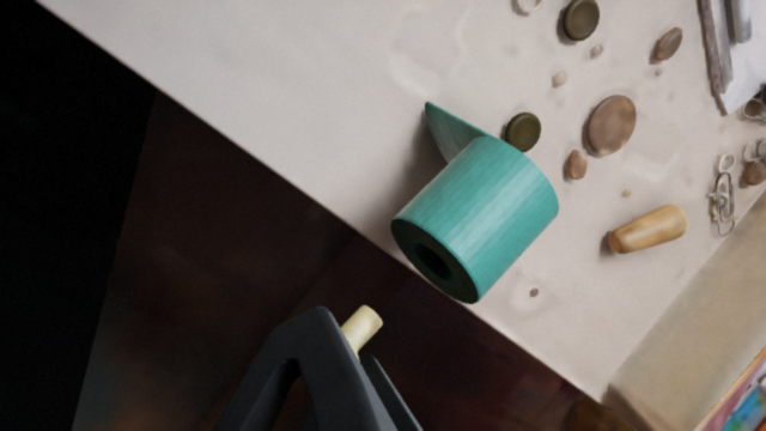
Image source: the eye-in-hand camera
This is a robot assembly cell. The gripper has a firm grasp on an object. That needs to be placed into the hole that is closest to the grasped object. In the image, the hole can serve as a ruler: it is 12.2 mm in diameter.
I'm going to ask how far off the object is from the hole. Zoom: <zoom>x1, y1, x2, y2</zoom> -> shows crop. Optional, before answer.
<zoom>290, 200, 460, 370</zoom>
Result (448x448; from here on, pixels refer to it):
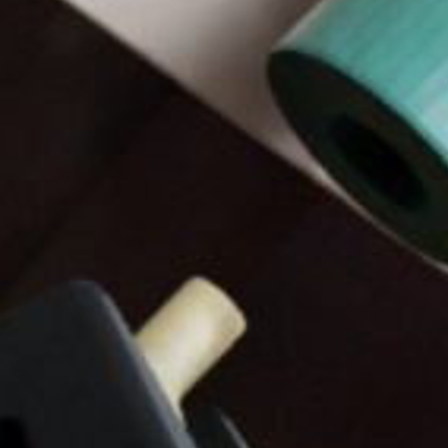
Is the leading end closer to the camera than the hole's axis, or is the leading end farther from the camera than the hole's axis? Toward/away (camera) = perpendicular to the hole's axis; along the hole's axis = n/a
Farther
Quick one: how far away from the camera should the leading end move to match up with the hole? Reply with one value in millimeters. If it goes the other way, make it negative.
-4.0
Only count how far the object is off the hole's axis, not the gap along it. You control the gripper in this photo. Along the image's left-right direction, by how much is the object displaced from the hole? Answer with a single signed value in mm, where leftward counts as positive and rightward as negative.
+1.6 mm
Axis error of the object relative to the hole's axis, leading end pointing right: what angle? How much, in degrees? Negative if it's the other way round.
0
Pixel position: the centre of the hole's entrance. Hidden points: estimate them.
(378, 163)
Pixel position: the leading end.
(221, 300)
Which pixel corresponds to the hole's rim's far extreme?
(364, 178)
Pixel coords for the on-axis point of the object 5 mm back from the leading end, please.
(182, 340)
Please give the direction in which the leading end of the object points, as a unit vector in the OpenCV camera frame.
[0.68, -0.66, 0.33]
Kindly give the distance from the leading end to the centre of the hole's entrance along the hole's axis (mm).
17.9 mm
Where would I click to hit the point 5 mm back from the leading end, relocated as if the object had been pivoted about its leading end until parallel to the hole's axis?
(182, 340)
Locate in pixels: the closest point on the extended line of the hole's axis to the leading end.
(241, 305)
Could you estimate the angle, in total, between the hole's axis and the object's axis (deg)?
1°
